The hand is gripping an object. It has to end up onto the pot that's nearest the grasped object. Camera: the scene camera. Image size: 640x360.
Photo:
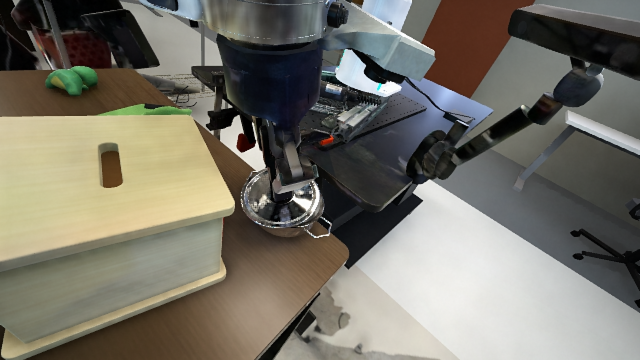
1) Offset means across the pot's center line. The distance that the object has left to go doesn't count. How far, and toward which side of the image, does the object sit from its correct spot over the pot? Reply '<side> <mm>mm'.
left 10.2mm
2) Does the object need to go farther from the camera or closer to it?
Farther from the camera, by 14.3 mm.
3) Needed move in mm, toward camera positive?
-14.3 mm
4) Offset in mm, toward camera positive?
14.3 mm
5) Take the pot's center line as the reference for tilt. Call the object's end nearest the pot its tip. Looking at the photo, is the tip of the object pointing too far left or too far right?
It's pointing too far right.
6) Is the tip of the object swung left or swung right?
It's swung right.
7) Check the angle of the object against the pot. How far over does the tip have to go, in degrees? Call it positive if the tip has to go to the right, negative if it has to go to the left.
-10°
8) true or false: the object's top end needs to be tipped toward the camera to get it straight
false
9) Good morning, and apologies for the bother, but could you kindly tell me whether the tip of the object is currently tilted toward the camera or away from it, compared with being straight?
Away
